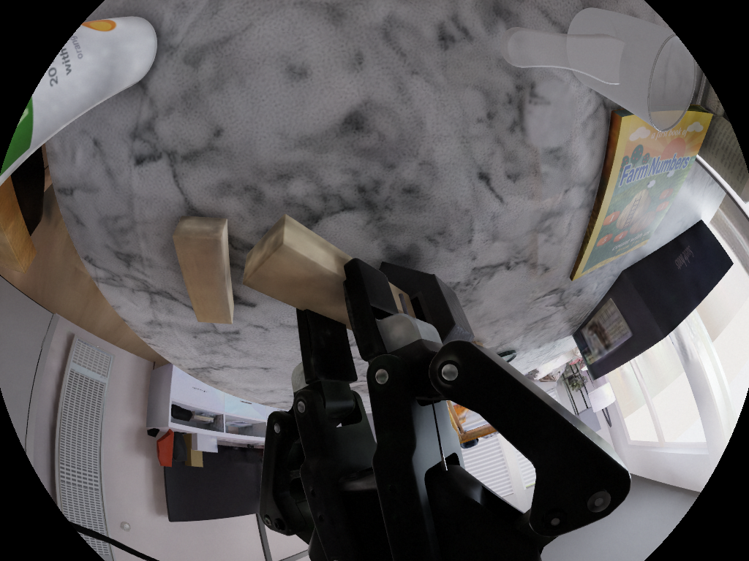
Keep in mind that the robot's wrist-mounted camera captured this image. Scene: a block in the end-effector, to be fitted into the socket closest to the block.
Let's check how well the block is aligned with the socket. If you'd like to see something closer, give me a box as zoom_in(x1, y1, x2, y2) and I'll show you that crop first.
zoom_in(220, 170, 480, 430)
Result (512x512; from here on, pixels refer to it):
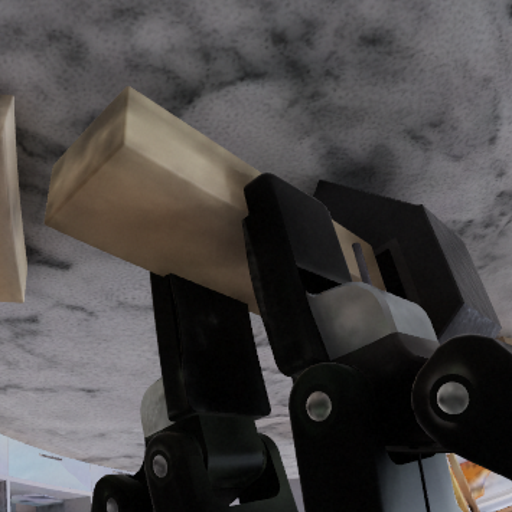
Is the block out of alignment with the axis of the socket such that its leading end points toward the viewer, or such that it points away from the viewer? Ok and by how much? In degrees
1° toward
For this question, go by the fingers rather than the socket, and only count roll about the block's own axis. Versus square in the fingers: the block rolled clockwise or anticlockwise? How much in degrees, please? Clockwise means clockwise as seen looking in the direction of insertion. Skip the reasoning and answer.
1° anticlockwise
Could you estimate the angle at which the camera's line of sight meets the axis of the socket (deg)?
37
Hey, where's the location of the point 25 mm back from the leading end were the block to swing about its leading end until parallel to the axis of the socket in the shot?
(277, 260)
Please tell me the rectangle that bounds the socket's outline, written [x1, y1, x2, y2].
[310, 248, 409, 348]
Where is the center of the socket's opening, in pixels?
(356, 299)
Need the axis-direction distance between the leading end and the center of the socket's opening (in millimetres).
3.5
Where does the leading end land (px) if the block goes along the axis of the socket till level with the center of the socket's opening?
(348, 294)
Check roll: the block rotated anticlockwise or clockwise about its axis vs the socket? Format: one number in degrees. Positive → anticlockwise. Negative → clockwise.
0
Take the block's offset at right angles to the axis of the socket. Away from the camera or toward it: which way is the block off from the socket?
away
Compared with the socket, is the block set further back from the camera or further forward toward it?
Further back
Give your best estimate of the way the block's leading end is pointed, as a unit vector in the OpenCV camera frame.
[0.62, 0.39, 0.68]
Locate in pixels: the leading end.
(340, 291)
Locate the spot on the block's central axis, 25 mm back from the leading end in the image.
(276, 258)
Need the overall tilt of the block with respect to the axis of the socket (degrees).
1
